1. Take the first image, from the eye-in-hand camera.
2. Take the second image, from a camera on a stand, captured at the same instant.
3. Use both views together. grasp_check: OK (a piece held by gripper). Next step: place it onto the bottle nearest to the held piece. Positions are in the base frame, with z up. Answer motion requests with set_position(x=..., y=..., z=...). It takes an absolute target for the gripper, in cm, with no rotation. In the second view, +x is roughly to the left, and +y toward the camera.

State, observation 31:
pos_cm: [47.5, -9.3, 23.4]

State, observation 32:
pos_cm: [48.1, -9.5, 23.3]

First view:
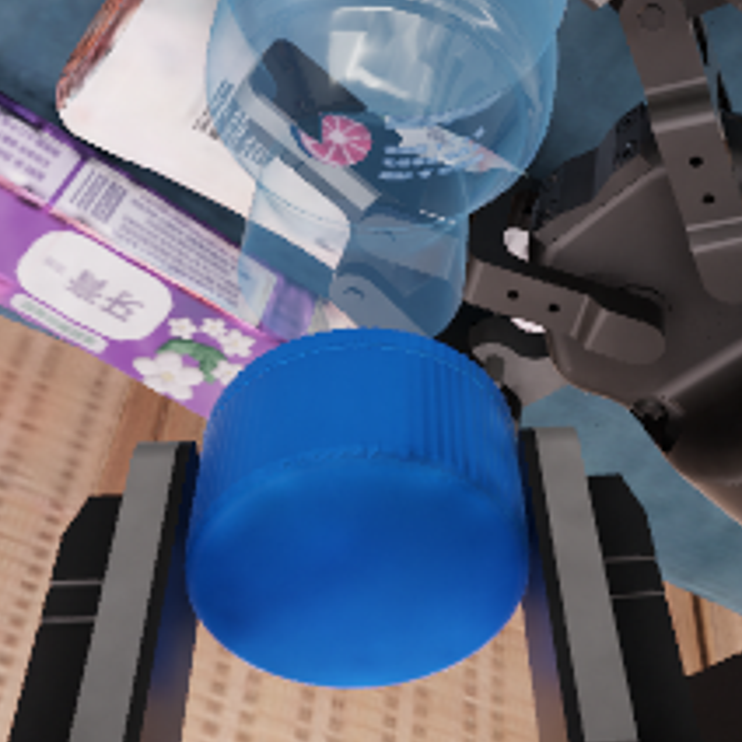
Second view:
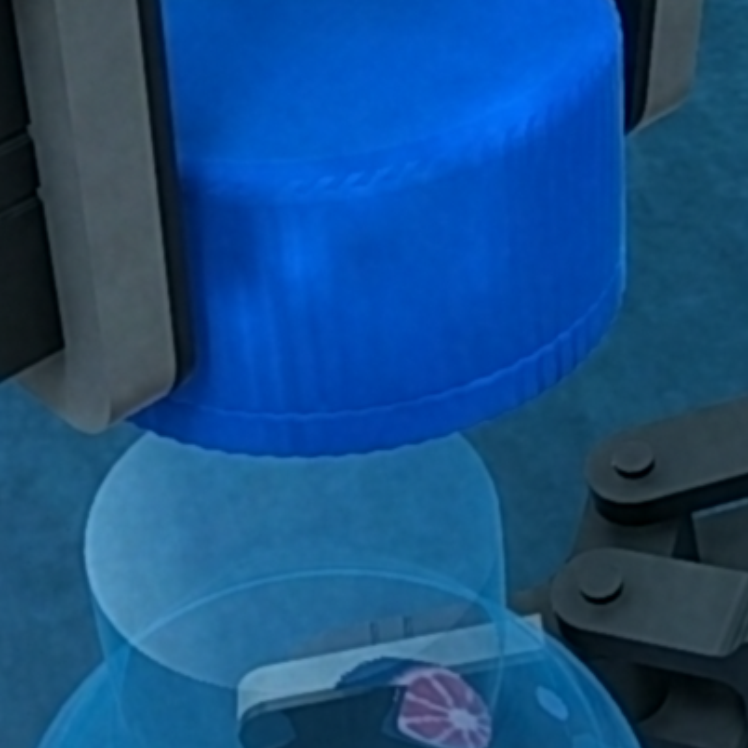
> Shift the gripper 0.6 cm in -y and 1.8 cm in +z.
set_position(x=48.1, y=-10.1, z=25.1)
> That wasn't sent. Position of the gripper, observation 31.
[47.5, -9.3, 23.4]
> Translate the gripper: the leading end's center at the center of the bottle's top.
set_position(x=48.6, y=-9.5, z=20.9)
